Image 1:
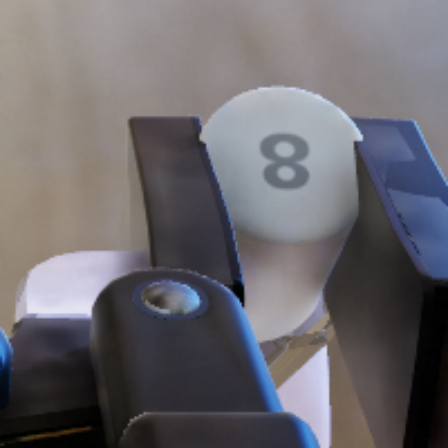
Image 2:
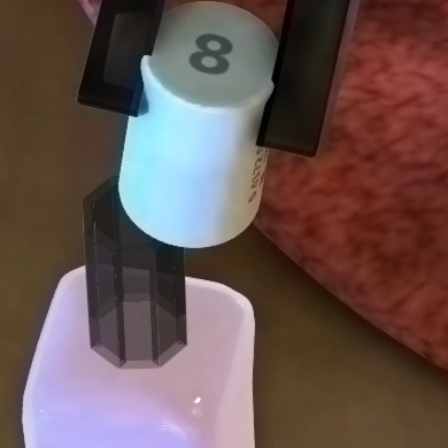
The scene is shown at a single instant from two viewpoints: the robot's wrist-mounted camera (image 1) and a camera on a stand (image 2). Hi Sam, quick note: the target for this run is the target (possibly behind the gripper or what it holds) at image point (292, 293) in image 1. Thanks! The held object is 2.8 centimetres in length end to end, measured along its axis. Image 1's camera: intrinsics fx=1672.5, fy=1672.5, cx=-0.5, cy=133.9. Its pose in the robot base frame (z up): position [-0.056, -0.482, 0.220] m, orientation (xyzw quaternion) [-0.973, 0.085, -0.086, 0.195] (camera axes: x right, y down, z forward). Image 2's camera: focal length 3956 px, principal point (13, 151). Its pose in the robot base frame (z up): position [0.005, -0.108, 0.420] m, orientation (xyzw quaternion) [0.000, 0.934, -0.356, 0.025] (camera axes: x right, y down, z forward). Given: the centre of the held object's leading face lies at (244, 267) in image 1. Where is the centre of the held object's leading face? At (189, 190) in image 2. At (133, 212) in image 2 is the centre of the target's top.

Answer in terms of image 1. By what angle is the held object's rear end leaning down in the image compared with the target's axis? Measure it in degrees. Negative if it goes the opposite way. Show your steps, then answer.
Leading end at (244, 267)
20 mm back along its center line: (272, 193)
If it were straight, that would be at (297, 204)
The difference has a component of 9.9 px up in the image
At about 9.23 px/mm, that's 9.9 / 9.23 = 1.1 mm
Its rear end leans asin(1.1 / 20) = 3° that way, so its leading end points down in the image
Answer: -3
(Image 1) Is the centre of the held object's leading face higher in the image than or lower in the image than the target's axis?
Higher
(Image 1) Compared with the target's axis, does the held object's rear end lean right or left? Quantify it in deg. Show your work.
Leading end at (244, 267)
20 mm back along its center line: (272, 193)
If it were straight, that would be at (297, 204)
The difference has a component of 23.5 px left
At about 9.59 px/mm, that's 23.5 / 9.59 = 2.5 mm
Its rear end leans asin(2.5 / 20) = 7° that way, so its leading end points right
Answer: Left, 7 deg
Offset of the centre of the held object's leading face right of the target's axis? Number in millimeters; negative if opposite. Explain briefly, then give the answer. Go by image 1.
Leading end at (244, 267), target at (292, 293)
Gap along the axis ≈ 6.5 mm
Pushed straight on, it lands at (229, 285)
Its miss has a component of 62.6 px left
Scale that way ≈ 8.4 px/mm
Offset = 62.6 / 8.4 = 7.5 mm
Answer: -7.5
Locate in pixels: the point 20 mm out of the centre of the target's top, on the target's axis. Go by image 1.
(348, 235)
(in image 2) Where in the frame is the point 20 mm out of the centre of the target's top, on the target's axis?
(129, 106)
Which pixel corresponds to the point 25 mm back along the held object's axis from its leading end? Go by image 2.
(209, 66)
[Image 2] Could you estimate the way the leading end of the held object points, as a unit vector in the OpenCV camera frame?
[-0.06, 0.60, 0.80]
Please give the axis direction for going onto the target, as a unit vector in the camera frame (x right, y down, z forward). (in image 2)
[0.05, 0.66, 0.75]
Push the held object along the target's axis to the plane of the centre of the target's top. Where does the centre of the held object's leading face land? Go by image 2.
(190, 224)
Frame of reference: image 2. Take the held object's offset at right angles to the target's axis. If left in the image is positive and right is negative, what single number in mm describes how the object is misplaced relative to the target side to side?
-7.1 mm
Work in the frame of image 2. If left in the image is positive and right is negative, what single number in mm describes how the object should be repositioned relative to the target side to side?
+7.1 mm
